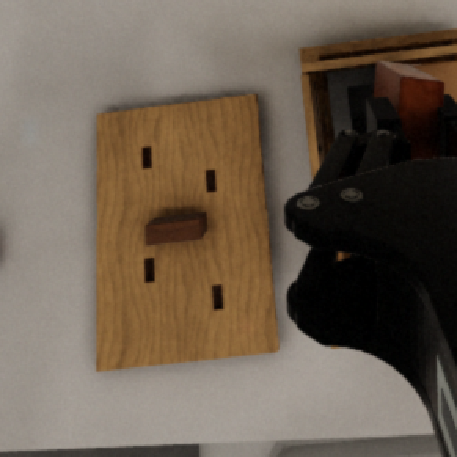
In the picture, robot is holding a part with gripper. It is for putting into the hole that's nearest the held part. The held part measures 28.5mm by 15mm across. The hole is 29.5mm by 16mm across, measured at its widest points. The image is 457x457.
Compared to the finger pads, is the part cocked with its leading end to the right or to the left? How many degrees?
2 deg right

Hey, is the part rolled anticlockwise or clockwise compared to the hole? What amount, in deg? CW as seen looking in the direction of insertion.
14 deg clockwise

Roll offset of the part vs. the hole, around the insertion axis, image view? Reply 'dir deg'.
cw 14

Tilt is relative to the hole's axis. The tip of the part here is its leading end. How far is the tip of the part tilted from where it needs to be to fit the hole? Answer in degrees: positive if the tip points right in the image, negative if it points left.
-5°

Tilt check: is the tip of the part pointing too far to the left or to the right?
left

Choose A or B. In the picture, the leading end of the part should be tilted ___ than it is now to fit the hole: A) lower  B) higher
A

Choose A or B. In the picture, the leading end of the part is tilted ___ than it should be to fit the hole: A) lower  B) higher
B

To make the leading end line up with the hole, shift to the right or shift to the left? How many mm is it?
9 mm left

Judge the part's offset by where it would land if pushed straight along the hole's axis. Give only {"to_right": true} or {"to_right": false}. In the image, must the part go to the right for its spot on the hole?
{"to_right": false}

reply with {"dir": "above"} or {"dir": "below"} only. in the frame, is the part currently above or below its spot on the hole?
{"dir": "above"}

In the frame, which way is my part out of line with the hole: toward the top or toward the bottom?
top

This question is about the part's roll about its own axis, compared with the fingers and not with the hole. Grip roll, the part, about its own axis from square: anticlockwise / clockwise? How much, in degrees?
10 deg clockwise
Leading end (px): [389, 95]
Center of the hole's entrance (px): [368, 119]
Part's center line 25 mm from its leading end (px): [400, 105]

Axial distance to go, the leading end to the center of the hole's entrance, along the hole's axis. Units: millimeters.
Unclear from nearly end-on: roughly 3 to 30 mm. A look from the side would help.
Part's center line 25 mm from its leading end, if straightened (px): [395, 98]
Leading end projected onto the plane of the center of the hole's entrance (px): [388, 94]
